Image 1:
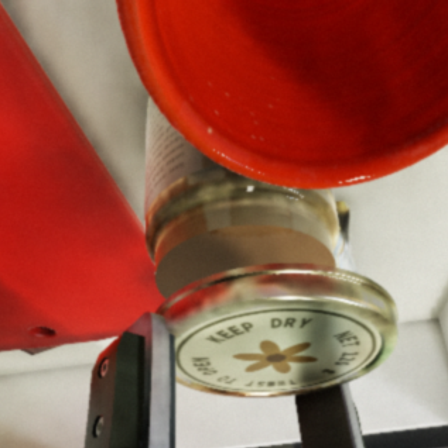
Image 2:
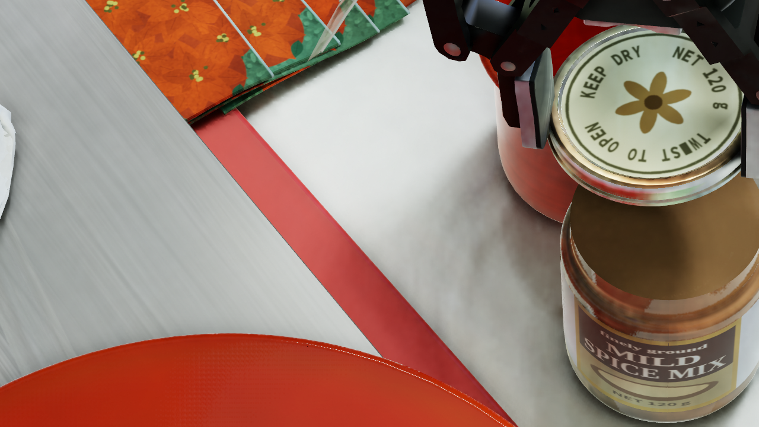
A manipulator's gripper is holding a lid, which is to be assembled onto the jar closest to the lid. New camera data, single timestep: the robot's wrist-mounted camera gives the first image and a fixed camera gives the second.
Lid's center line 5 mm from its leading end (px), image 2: (653,108)
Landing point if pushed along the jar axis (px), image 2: (653,167)
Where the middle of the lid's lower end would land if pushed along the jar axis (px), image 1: (265,249)
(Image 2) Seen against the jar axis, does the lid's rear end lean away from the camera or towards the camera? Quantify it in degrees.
2° away
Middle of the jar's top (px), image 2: (667,216)
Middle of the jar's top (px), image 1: (247,281)
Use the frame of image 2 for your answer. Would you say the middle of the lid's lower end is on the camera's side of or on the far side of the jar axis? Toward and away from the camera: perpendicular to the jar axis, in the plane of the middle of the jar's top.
Far side
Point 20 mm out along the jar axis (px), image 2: (667,184)
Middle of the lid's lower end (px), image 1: (274,333)
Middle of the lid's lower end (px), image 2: (654,116)
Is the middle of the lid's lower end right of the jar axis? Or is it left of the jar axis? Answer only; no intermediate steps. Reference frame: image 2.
Left
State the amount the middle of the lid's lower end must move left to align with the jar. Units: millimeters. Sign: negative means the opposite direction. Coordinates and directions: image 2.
-5
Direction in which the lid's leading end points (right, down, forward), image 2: [0.14, 0.56, 0.82]
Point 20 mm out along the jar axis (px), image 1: (251,329)
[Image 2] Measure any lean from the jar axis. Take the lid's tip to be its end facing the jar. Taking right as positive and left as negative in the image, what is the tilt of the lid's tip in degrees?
3°
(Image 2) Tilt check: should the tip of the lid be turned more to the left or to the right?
left
